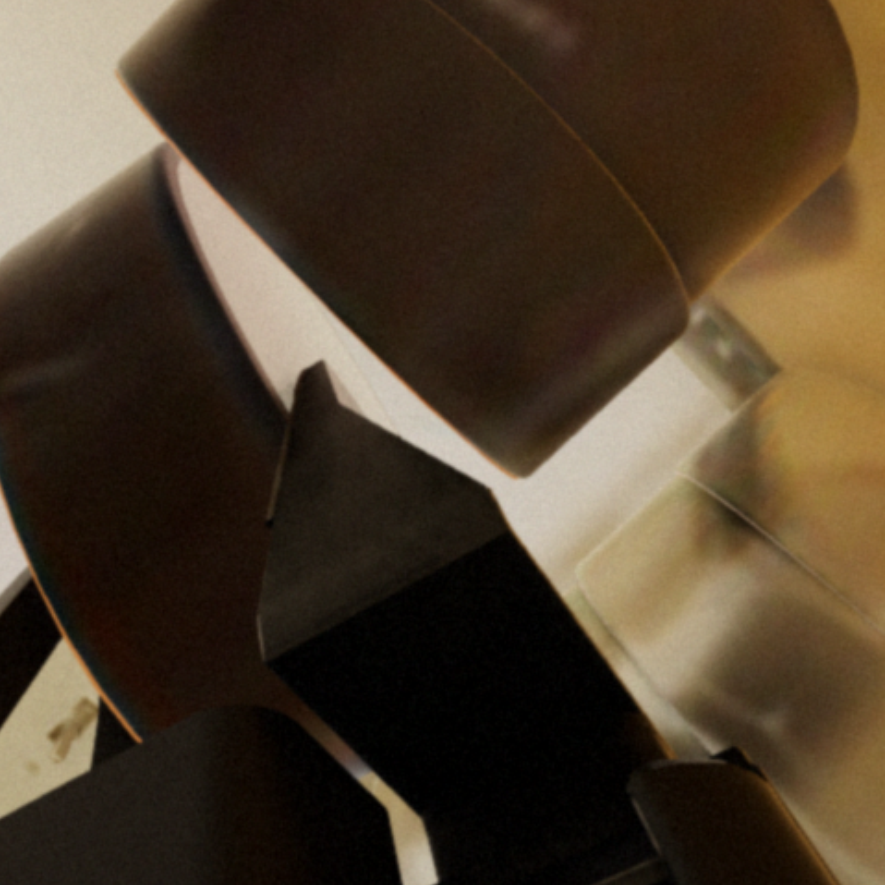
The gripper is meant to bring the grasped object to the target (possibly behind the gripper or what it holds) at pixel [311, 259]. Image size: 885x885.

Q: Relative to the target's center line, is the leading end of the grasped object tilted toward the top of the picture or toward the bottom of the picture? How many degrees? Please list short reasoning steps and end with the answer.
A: Leading end at (330, 373)
30 mm back along its center line: (225, 440)
If it were straight, that would be at (240, 460)
The difference has a component of 25.0 px toward the top of the picture
At about 4.32 px/mm, that's 25.0 / 4.32 = 5.8 mm
Its tail end leans asin(5.8 / 30) = 11° that way, so its leading end points toward the bottom of the picture
Answer: 11° down
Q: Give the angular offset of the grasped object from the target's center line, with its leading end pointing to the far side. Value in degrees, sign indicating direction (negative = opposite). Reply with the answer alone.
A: 0
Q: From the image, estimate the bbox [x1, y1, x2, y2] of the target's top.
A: [113, 68, 518, 481]
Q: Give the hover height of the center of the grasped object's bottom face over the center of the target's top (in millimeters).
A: 14.9
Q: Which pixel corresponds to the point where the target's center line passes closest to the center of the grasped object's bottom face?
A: (268, 301)
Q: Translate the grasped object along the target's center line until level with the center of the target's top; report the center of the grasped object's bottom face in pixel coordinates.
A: (376, 329)
